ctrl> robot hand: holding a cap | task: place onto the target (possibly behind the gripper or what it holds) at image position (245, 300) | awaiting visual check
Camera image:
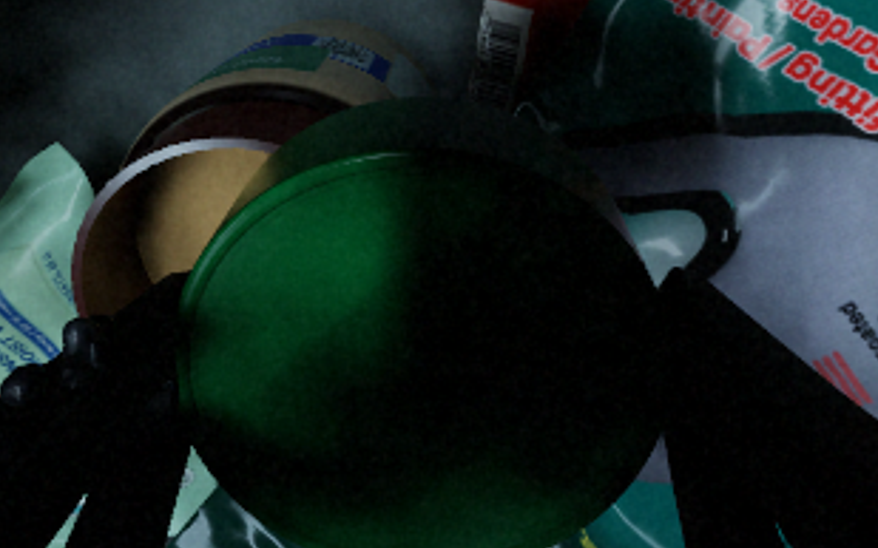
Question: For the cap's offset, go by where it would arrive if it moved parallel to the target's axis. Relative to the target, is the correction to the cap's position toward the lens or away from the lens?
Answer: Away from the lens
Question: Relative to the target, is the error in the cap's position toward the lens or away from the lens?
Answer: Toward the lens
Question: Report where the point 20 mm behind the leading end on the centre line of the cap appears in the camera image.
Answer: [420, 383]
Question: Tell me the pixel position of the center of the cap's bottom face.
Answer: [425, 295]
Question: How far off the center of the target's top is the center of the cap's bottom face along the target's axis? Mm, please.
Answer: 3.2 mm
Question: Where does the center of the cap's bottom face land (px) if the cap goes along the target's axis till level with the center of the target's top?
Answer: [426, 284]
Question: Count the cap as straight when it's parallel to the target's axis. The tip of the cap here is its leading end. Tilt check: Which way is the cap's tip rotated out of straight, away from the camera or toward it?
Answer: The tip is rotated 2° away from the camera.
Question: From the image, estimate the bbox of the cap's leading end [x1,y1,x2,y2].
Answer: [217, 97, 636, 463]
